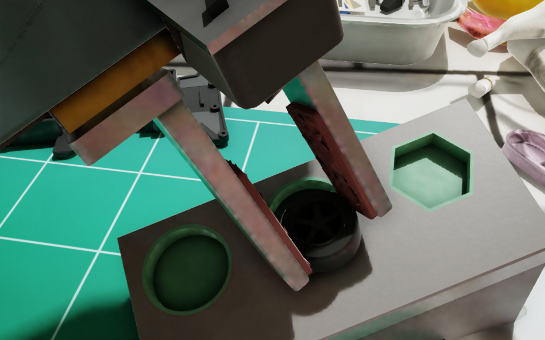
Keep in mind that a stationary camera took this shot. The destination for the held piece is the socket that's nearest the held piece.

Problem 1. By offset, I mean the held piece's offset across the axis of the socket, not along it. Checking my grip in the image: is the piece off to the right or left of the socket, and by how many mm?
Right, 3 mm

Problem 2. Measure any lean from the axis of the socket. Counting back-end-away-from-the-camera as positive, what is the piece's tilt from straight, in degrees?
6.4 degrees

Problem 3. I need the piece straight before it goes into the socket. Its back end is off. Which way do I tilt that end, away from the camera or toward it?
Toward the camera.

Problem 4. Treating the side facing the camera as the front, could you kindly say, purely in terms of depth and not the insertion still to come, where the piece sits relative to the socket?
In front of it

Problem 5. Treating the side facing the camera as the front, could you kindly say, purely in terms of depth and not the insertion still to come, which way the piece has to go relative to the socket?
Toward the back

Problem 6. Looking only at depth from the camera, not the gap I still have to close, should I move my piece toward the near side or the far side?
Toward the far side.
